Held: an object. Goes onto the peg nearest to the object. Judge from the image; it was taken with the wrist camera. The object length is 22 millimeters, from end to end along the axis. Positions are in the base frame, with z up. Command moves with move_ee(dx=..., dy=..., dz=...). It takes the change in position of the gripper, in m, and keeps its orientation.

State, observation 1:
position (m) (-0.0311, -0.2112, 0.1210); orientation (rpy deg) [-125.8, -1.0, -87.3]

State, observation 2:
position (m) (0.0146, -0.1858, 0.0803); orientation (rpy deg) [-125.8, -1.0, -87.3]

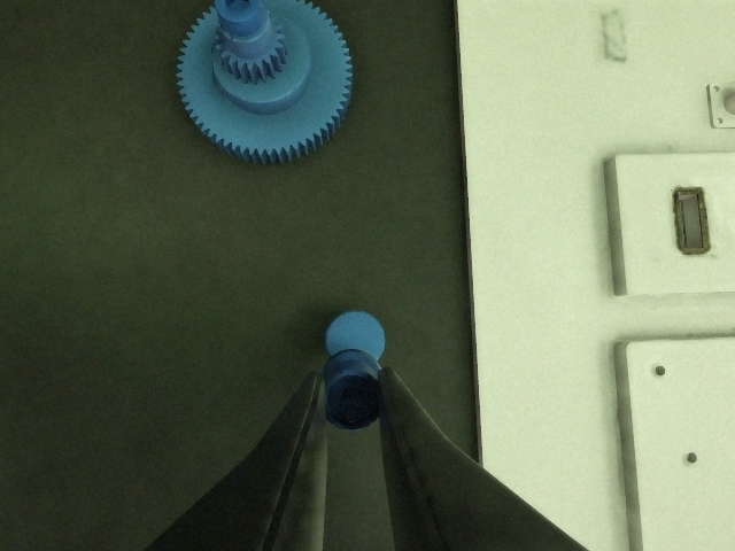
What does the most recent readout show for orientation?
[-125.8, -1.0, -87.3]
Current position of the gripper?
(0.0146, -0.1858, 0.0803)
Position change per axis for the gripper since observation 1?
(0.0457, 0.0254, -0.0407)
